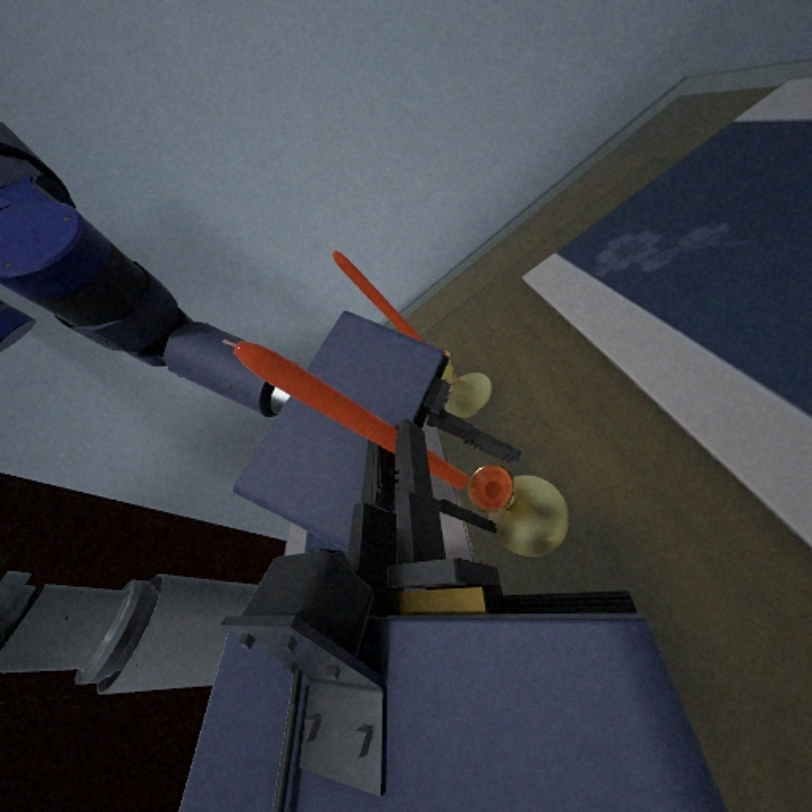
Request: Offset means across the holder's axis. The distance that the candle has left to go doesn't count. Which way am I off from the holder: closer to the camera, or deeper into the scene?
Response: Deeper into the scene.
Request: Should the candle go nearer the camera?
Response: Yes
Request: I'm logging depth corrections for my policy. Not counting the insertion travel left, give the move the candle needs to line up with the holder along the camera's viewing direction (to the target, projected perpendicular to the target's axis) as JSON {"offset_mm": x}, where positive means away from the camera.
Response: {"offset_mm": -12}
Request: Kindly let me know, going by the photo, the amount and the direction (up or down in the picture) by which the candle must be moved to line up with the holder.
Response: Up, 8 mm
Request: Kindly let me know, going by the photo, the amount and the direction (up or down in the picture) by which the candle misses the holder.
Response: Down, 8 mm
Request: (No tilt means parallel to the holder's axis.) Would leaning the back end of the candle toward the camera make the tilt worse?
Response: Yes
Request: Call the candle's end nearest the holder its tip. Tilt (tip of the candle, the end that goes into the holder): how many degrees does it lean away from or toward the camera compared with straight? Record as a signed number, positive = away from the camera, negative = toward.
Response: 8°
